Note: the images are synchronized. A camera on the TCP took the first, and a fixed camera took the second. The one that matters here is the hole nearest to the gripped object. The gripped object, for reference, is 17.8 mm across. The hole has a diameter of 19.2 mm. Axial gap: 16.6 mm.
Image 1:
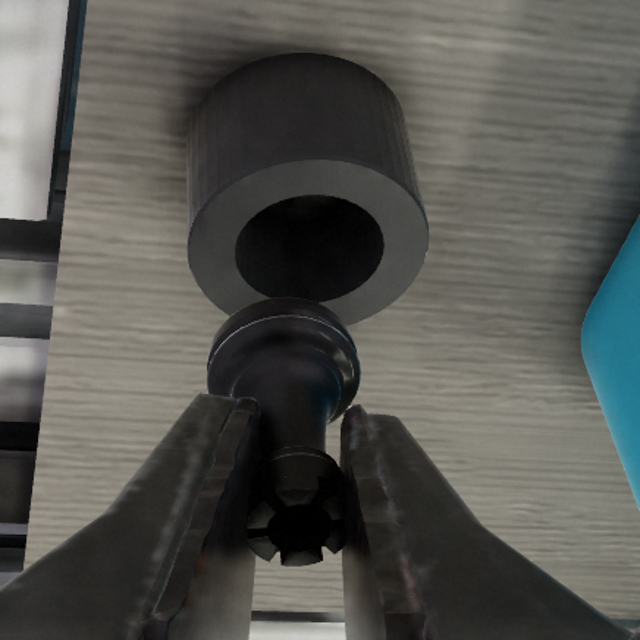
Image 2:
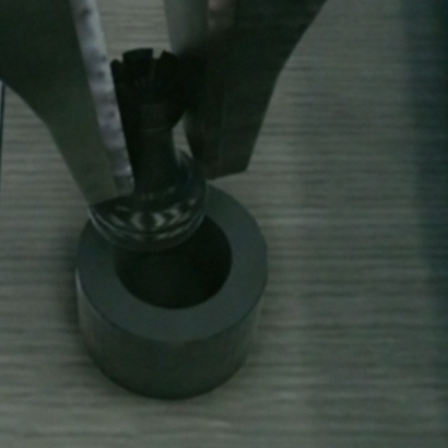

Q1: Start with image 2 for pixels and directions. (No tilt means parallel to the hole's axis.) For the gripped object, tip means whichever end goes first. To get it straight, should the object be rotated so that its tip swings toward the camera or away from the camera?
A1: Away from the camera
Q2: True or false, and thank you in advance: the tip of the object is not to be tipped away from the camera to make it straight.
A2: False
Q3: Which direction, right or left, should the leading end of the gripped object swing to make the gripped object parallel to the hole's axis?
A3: left
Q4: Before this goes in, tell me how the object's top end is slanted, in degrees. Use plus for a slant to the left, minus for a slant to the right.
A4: +2°
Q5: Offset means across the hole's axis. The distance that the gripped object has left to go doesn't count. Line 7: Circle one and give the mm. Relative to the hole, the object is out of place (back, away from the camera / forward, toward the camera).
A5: Forward, toward the camera, 1.5 mm
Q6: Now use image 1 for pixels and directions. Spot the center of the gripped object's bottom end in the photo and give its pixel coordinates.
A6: (281, 352)
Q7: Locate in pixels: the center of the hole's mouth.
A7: (309, 251)
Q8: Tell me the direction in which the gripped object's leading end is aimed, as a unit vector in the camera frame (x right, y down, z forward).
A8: [-0.12, -0.49, 0.86]
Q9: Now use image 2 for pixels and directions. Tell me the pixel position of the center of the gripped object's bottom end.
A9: (146, 207)
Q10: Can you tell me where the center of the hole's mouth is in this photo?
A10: (172, 255)
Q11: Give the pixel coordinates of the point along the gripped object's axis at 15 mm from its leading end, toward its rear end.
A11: (146, 138)
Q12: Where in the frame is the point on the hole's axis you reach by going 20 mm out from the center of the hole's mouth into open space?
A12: (177, 188)
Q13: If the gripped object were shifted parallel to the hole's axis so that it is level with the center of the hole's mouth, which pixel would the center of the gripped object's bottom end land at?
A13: (144, 262)
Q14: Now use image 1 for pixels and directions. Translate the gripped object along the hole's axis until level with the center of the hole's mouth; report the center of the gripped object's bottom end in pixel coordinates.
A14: (273, 255)
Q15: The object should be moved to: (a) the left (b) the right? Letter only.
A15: b
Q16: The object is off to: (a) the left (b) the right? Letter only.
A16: a
